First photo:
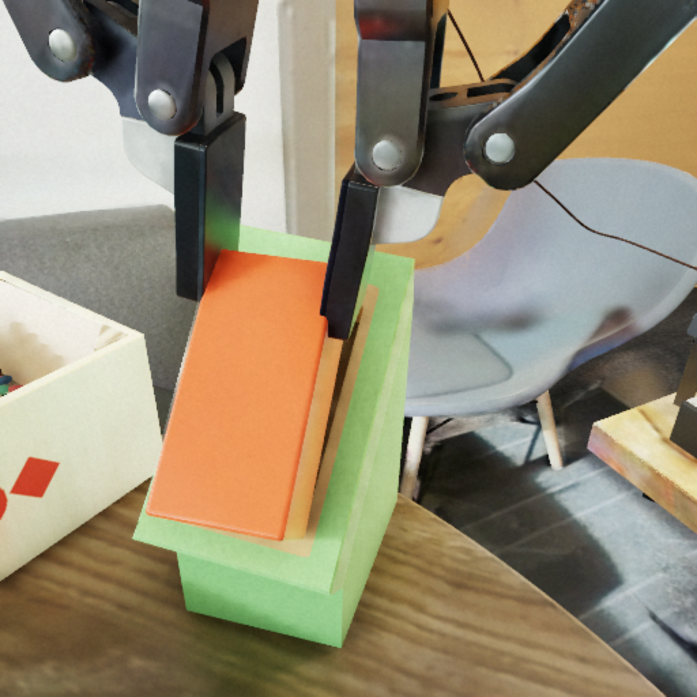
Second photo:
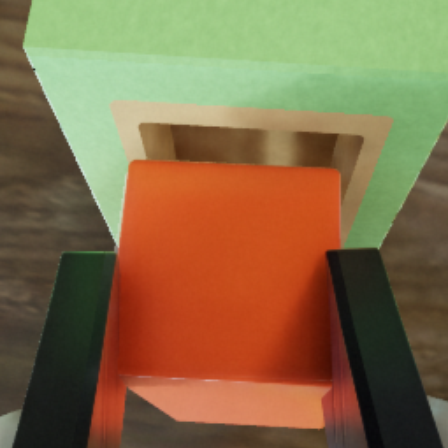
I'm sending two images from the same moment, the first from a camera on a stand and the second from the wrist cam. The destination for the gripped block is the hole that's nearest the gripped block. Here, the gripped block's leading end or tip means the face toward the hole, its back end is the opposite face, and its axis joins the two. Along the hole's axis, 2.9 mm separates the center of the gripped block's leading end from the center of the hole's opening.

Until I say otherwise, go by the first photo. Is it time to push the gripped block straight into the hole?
Not yet. Twist the gripped block 4.0 deg clockwise, as seen from its back end. Move the gripped block 1.0 mm right and 3.4 mm up in the image. Then guide it straight in.
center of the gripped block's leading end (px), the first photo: (272, 409)
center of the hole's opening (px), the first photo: (279, 398)
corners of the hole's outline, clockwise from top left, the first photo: (257, 281), (364, 304), (303, 530), (188, 499)
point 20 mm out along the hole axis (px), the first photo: (262, 379)
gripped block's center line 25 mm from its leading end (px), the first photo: (247, 386)
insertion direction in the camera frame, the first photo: [0.09, 0.29, 0.95]
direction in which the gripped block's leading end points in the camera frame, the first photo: [0.11, 0.29, 0.95]
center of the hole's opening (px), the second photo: (249, 208)
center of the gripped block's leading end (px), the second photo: (247, 231)
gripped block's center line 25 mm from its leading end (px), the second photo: (235, 381)
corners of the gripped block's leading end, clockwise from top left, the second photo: (127, 156), (341, 166), (327, 281), (186, 274)
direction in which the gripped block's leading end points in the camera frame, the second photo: [0.05, -0.92, 0.40]
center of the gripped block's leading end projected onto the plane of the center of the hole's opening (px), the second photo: (248, 215)
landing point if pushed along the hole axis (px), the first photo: (275, 411)
